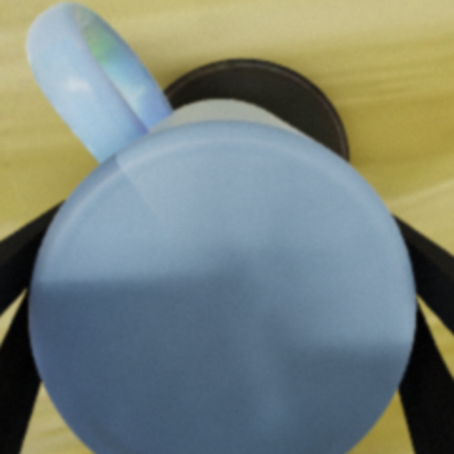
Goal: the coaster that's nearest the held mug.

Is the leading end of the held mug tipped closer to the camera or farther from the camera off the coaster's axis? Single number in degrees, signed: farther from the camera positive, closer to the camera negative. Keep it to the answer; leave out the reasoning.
8
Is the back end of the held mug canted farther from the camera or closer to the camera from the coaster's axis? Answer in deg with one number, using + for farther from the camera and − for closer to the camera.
-8
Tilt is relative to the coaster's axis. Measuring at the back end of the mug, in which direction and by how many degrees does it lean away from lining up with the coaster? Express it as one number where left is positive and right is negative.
+2°
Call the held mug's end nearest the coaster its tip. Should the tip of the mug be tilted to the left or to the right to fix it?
The tip should be tilted to the left.
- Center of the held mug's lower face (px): (220, 193)
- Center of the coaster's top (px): (242, 171)
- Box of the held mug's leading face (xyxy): [126, 99, 314, 284]
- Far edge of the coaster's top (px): (269, 267)
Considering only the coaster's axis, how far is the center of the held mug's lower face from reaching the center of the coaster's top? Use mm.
Can't tell exactly at this size: about 15 to 36 mm. A closer look would help.
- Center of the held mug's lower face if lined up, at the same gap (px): (250, 191)
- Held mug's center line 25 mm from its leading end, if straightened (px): (225, 220)
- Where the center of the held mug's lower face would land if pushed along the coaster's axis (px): (216, 172)
